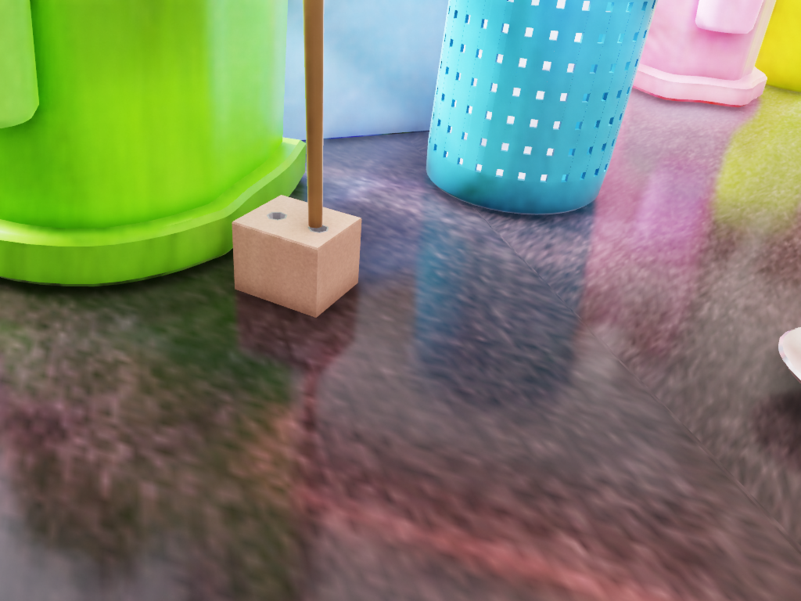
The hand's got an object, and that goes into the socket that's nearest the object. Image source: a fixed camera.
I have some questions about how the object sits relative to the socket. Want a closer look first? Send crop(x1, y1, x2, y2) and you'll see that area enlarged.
crop(260, 140, 380, 260)
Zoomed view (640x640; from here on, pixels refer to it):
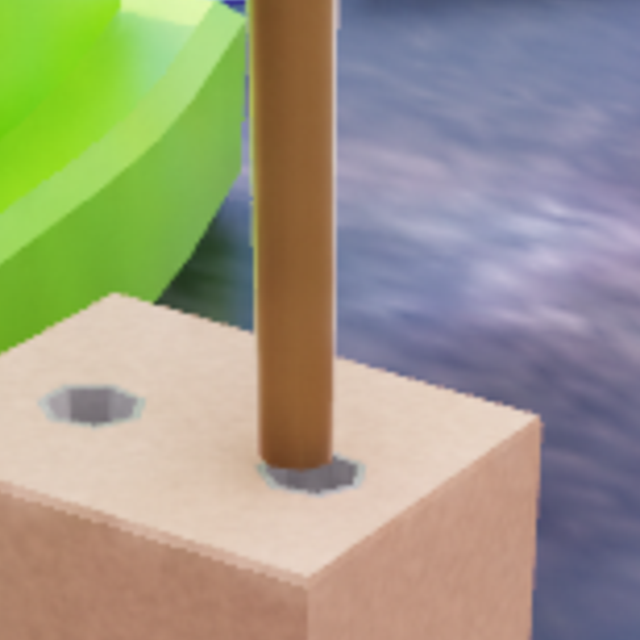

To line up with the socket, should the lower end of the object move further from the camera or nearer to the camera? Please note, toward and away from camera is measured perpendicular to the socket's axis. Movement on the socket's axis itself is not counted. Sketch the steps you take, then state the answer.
Lower end at (297, 456), socket at (312, 472)
Gap along the axis ≈ 0.4 mm
Pushed straight in, it lands at (297, 462)
Its miss has a component of 9.5 px further from the camera
Scale that way ≈ 7.42 px/mm
Offset = 9.5 / 7.42 = 1.3 mm
So: Nearer

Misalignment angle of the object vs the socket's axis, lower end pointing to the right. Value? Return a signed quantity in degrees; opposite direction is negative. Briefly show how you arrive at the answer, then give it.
Lower end at (297, 456)
10 mm back along its center line: (295, 293)
If it were straight, that would be at (300, 297)
The difference has a component of 4.8 px to the left
At about 17.49 px/mm, that's 4.8 / 17.49 = 0.3 mm
Its top leans asin(0.3 / 10) = 2° that way, so its lower end points to the right
So: 2

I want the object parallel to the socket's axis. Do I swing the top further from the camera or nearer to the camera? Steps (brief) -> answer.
Lower end at (297, 456)
10 mm back along its center line: (295, 293)
If it were straight, that would be at (300, 297)
The difference has a component of 4.3 px further from the camera
At about 6.91 px/mm, that's 4.3 / 6.91 = 0.6 mm
Its top leans asin(0.6 / 10) = 3° that way, so its lower end points nearer to the camera
So: Nearer
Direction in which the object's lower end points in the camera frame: [-0.05, 0.89, 0.46]
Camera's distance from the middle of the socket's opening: 22.6 cm
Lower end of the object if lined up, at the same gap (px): (312, 466)
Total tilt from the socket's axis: 4 degrees
